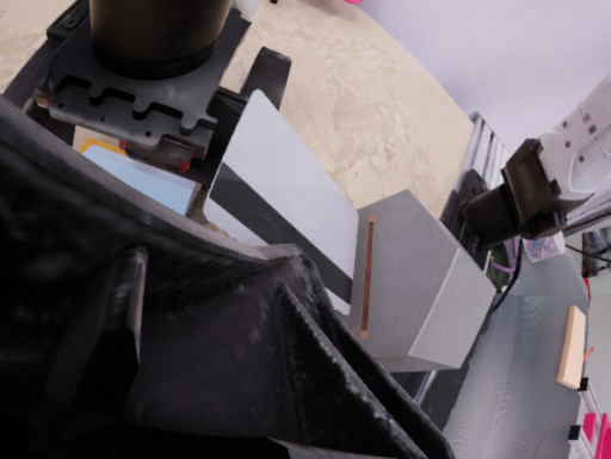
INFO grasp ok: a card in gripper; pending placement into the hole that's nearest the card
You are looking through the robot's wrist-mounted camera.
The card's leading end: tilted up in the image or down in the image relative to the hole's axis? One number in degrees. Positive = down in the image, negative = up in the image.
9

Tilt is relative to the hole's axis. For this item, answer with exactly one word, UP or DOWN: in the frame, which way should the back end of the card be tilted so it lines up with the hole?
DOWN

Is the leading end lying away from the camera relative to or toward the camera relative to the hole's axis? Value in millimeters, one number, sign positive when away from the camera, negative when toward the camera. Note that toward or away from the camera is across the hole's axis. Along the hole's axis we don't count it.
5

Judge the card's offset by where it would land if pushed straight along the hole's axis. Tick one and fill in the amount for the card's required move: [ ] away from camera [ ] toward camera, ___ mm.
Toward camera, 5 mm

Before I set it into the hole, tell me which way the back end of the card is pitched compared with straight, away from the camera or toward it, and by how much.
Toward the camera by 12°

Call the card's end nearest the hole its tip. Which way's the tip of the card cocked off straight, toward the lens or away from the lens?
Away

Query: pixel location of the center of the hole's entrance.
[368, 272]

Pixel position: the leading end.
[354, 262]

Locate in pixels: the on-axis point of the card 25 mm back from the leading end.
[329, 237]

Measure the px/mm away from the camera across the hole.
1.5

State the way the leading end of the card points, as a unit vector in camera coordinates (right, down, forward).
[0.52, 0.49, 0.69]

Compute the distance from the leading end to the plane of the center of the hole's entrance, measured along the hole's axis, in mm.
7 mm

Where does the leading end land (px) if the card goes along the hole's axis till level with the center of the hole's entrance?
[362, 267]
